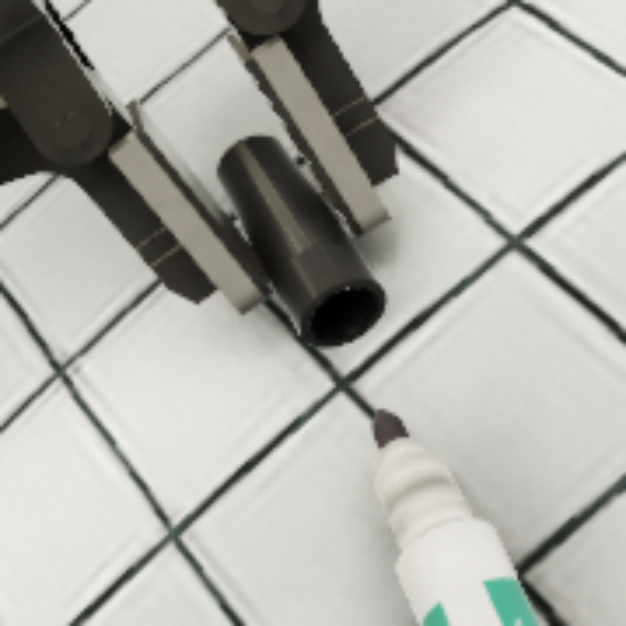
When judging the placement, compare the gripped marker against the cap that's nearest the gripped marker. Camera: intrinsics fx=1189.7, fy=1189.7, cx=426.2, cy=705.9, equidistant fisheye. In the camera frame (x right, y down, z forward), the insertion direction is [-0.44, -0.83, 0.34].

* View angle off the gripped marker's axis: 56°

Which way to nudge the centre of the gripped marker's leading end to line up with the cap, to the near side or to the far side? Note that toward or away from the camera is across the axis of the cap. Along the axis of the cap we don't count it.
Far side

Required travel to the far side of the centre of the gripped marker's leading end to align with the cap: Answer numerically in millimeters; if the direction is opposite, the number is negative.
5.3
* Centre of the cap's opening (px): (344, 315)
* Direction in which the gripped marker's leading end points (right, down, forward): [-0.37, -0.86, 0.35]
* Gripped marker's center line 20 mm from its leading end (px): (428, 515)
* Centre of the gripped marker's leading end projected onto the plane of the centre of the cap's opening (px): (318, 306)

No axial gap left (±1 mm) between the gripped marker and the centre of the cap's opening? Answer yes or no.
No
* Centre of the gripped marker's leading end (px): (379, 410)

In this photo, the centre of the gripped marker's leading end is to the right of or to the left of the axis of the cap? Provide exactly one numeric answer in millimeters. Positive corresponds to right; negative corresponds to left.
-2.9

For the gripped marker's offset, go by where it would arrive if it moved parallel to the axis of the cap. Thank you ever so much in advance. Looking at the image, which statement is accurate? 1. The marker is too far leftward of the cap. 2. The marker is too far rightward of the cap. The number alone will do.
1

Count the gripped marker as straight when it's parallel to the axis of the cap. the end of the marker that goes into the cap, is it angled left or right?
right
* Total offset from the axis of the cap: 6.1 mm
